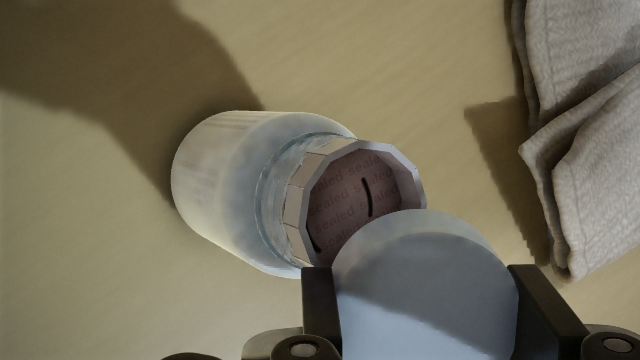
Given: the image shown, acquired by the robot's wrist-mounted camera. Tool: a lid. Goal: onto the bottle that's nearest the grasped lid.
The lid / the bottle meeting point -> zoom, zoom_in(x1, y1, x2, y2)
zoom_in(260, 40, 580, 360)
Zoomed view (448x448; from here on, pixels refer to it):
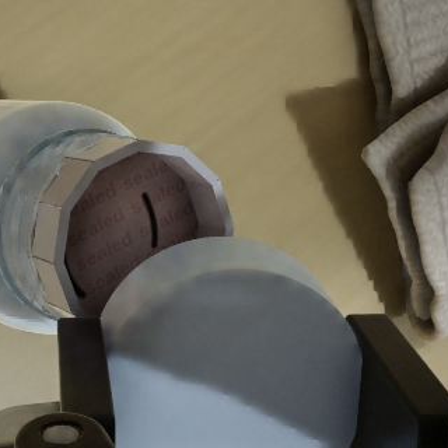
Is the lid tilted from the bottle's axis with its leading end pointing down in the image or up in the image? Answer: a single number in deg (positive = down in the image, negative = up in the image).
-17.7
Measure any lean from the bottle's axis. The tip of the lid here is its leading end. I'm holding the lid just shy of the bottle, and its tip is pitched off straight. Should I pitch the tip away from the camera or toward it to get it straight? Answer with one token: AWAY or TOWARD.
TOWARD
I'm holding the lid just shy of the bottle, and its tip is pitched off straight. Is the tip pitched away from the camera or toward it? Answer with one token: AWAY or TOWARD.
AWAY
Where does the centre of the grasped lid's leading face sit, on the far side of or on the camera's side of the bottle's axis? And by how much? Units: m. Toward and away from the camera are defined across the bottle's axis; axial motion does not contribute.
0.0141 m to the far side
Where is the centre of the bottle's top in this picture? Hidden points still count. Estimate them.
(148, 243)
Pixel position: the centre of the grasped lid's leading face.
(216, 353)
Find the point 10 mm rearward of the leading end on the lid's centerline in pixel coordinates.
(226, 379)
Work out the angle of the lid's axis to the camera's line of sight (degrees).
26.2
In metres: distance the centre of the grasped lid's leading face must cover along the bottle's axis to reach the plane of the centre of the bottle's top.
0.0112 m
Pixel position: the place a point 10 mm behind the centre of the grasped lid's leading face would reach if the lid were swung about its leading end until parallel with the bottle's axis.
(250, 368)
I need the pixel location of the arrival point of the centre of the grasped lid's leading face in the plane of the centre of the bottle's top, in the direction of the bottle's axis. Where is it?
(182, 339)
